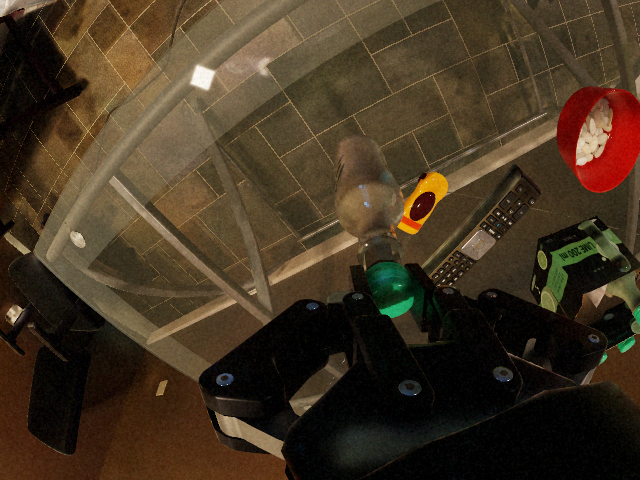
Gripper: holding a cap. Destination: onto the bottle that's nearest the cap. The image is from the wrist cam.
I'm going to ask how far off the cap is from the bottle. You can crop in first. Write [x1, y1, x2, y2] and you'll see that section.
[350, 230, 450, 330]
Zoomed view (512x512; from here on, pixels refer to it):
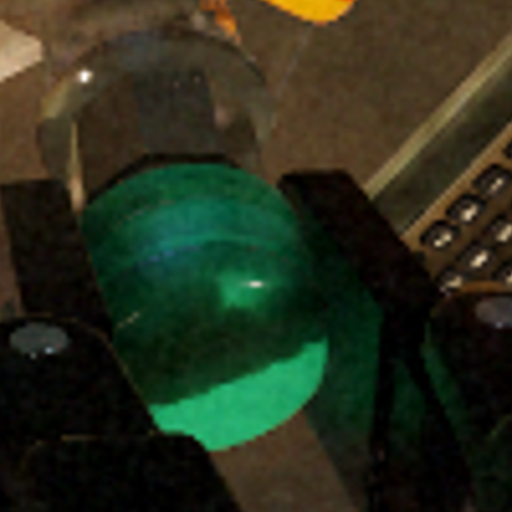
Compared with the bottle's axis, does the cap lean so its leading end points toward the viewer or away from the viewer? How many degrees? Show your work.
If it were straight, the cap would be seen about 46° from end-on
It's seen about 45° from end-on
Its tail end leans 46 - 45 = 1° toward the viewer, so its leading end points away from the viewer
Final answer: away, 1°
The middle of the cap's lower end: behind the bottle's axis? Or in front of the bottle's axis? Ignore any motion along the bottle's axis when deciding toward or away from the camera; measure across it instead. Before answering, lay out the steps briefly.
Leading end at (179, 255), bottle at (174, 225)
Gap along the axis ≈ 1.3 mm
Pushed straight on, it lands at (177, 246)
Its miss has a component of 21.4 px away from the viewer
Scale that way ≈ 6.84 px/mm
Offset = 21.4 / 6.84 = 3.1 mm
Final answer: behind
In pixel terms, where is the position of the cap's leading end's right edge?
(301, 229)
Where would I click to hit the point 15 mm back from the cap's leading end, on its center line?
(202, 362)
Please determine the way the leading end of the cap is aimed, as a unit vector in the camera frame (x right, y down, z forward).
[0.01, -0.59, 0.81]
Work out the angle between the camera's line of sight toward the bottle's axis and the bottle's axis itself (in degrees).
45°
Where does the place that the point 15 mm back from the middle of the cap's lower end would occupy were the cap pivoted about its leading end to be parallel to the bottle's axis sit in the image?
(198, 364)
